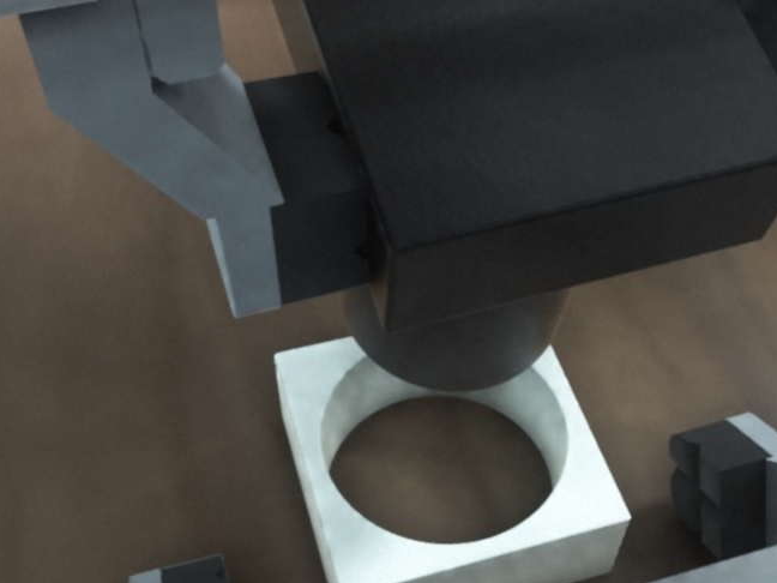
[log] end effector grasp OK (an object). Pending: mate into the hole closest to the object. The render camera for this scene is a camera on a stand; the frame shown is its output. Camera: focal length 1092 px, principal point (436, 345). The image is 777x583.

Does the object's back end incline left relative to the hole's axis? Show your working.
Bottom at (451, 291)
50 mm back along its center line: (493, 86)
If it were straight, that would be at (469, 31)
The difference has a component of 26.8 px right
At about 8.24 px/mm, that's 26.8 / 8.24 = 3.3 mm
Its back end leans asin(3.3 / 50) = 4° that way, so its bottom points left
Final answer: No

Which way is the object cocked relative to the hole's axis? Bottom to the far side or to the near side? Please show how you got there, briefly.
If it were straight, the object would be seen about 40° from end-on
It's seen about 30° from end-on
Its back end leans 40 - 30 = 10° to the near side, so its bottom points to the far side
Final answer: Far side

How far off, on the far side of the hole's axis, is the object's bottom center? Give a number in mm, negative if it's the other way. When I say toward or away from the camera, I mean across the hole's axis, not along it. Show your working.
Bottom at (451, 291), hole at (444, 432)
Gap along the axis ≈ 19.2 mm
Pushed straight in, it lands at (445, 361)
Its miss has a component of 69.9 px to the far side
Scale that way ≈ 4.85 px/mm
Offset = 69.9 / 4.85 = 14.4 mm
Final answer: 14.4
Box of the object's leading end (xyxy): [339, 197, 562, 393]
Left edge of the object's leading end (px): (339, 279)
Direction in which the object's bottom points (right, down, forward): [-0.09, 0.44, 0.89]
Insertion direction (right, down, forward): [-0.04, 0.60, 0.80]
